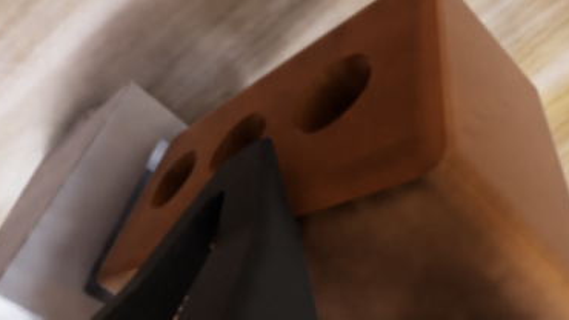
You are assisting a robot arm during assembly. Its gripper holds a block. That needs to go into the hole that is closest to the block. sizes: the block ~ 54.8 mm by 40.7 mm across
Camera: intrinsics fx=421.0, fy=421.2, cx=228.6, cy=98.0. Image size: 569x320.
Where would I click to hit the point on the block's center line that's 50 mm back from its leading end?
(295, 193)

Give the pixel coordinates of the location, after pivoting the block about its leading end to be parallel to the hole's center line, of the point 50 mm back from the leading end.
(300, 197)

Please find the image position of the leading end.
(185, 234)

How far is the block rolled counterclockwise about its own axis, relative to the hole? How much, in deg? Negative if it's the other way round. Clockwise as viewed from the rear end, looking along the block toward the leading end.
-2

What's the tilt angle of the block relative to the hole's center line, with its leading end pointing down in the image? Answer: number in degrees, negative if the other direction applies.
1

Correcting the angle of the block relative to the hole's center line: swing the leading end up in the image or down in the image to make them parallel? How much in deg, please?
up, 1 degree

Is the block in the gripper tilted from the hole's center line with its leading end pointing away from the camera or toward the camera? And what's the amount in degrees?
away, 1 degree

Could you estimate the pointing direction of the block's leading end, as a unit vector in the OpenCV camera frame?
[-0.61, 0.42, 0.67]

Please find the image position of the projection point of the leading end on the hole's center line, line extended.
(185, 234)

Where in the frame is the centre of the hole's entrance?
(176, 237)

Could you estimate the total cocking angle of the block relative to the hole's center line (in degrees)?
2 degrees
